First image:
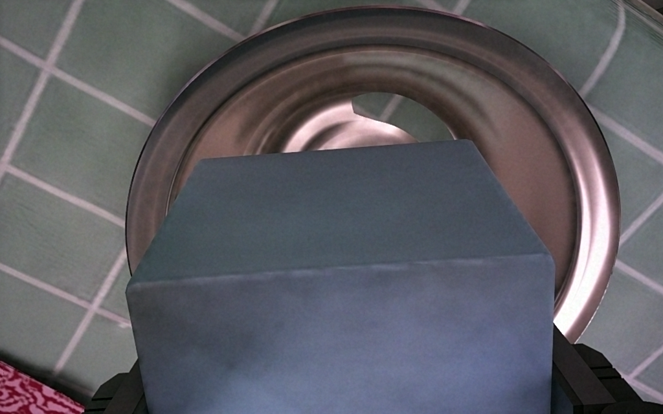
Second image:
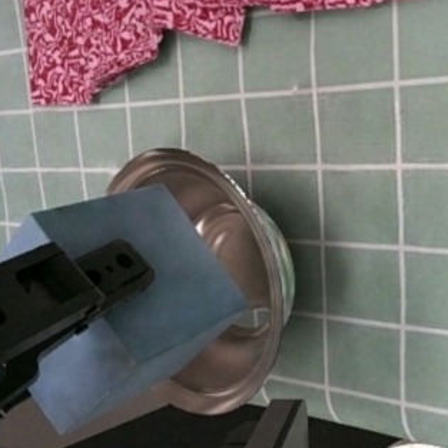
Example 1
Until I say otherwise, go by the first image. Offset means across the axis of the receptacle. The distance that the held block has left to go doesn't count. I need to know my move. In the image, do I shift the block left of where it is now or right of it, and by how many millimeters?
Right of it, 8.5 mm
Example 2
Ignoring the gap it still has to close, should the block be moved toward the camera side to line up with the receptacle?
No
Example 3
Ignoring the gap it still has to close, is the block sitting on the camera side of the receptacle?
Yes
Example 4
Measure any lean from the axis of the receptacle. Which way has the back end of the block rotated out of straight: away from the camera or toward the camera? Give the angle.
Toward the camera, 7°
